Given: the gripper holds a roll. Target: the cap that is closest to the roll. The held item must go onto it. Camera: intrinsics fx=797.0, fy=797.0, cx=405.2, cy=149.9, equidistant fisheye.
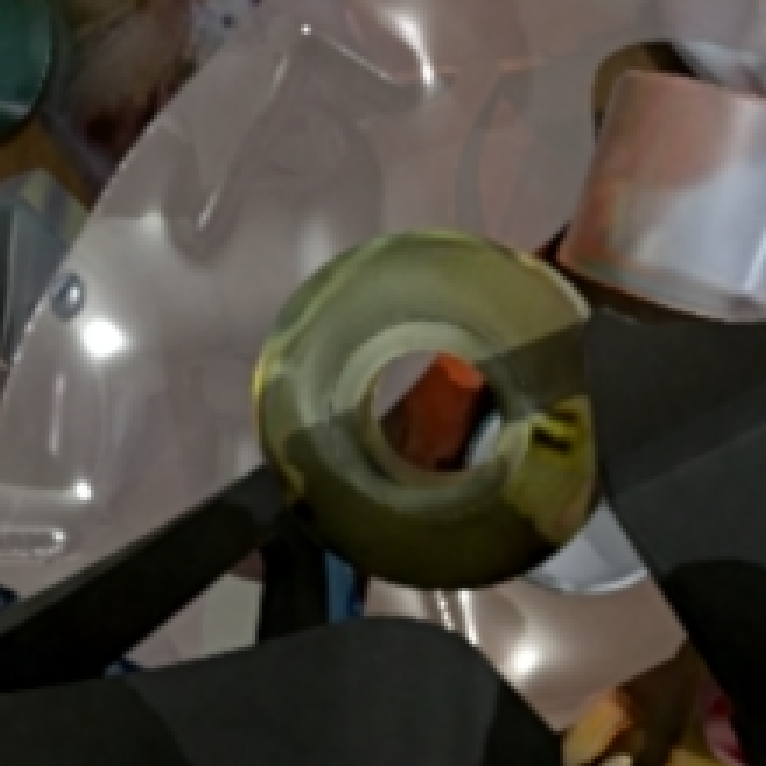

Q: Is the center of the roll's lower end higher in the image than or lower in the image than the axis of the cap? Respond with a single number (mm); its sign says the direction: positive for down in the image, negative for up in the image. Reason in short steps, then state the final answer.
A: Leading end at (441, 408), cap at (573, 495)
Gap along the axis ≈ 20.0 mm
Pushed straight on, it lands at (478, 378)
Its miss has a component of 107.9 px up in the image
Scale that way ≈ 5.05 px/mm
Offset = 107.9 / 5.05 = 21.4 mm
Answer: -21.4
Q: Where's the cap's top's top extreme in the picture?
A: (579, 382)
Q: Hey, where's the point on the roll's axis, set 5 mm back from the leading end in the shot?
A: (434, 415)
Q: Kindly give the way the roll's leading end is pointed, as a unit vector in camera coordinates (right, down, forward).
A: [0.27, 0.10, 0.96]
